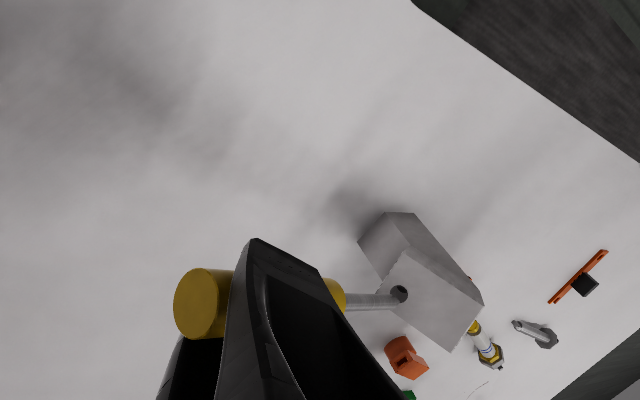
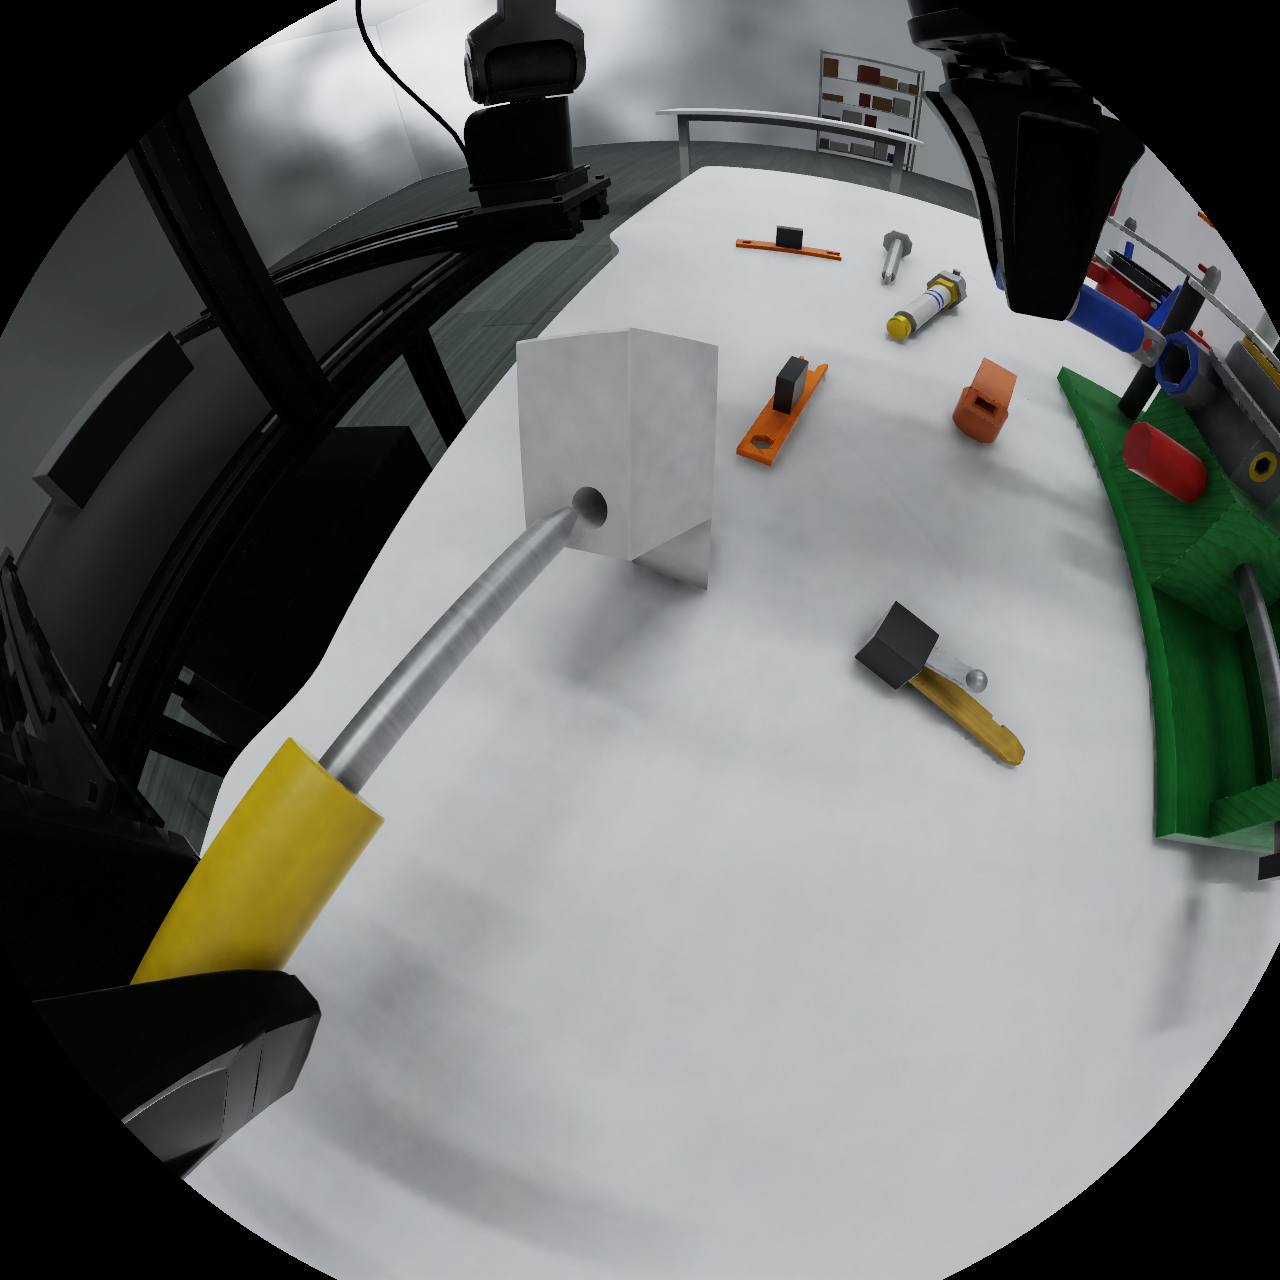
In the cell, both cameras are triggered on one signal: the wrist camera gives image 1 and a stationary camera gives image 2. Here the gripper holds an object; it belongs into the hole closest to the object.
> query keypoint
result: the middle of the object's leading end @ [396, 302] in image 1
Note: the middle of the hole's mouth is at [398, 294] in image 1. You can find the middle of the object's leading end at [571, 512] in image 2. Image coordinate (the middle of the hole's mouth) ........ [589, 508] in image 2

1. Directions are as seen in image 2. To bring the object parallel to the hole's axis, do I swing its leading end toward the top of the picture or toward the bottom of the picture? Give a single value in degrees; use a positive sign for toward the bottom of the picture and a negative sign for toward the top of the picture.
20
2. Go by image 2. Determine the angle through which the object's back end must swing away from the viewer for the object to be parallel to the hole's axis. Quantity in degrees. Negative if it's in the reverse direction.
-7
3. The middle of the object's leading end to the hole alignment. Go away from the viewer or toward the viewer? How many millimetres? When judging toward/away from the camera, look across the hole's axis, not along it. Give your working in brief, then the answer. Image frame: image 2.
Image 2: leading end at [571, 512], hole at [589, 508]
Image 1: leading end at [396, 302], hole at [398, 294]
Let g be the gap along the axis, d the offset away from image 2's camera, and s the offset downward in image 2
s ≈ -0.3 mm
In image 2 it looks 2.9 mm out along the axis: 0.64 g + 0.77 d = 2.9
In image 1 it looks 3.1 mm out along the axis: 0.23 g - 0.91 d + 0.34 s = 3.1
Solving: g = 6.7 mm, d = -1.8 mm
Answer: away, 1.8 mm
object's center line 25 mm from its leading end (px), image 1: [366, 302]
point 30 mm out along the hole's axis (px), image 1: [388, 310]
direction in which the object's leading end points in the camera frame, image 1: [0.57, 0.19, 0.80]
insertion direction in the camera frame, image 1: [0.30, 0.02, 0.95]
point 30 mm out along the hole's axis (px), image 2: [448, 563]
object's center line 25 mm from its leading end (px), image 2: [467, 622]
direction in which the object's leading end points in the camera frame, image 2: [0.47, -0.71, 0.53]
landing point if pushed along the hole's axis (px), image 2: [596, 503]
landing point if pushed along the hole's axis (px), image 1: [398, 298]
